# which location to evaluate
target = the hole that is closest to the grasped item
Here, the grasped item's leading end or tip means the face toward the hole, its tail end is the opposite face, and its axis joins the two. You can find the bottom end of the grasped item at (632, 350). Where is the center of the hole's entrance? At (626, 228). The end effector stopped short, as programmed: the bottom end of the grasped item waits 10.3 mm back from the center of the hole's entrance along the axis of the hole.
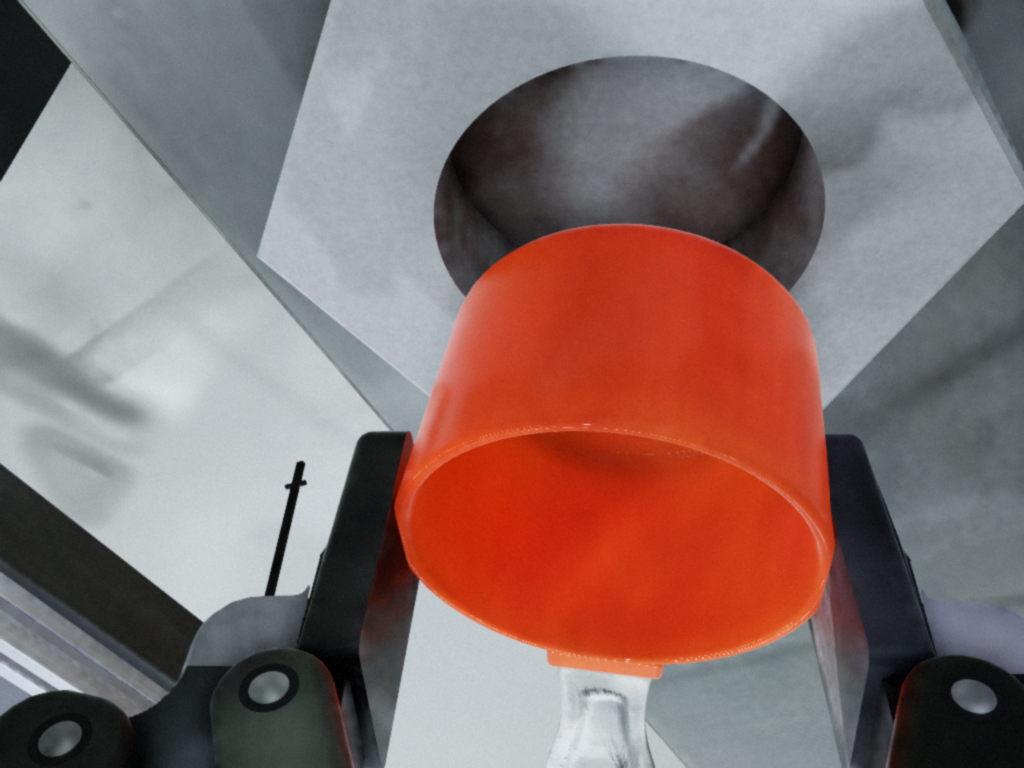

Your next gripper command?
Tilt the grasped item's tail end 7° right, pivoting on its leading end. Move the grasped item 13.9 mm closer to the camera. Then guide it straight in.
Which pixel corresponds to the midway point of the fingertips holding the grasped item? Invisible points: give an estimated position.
(606, 473)
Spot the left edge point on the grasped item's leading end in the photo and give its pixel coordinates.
(463, 343)
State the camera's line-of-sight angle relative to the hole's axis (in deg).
40
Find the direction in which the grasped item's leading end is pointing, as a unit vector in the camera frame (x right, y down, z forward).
[0.16, -0.75, 0.64]
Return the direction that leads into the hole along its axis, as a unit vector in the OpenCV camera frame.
[0.05, -0.74, 0.67]
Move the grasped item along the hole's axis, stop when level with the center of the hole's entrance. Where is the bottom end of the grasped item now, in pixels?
(630, 300)
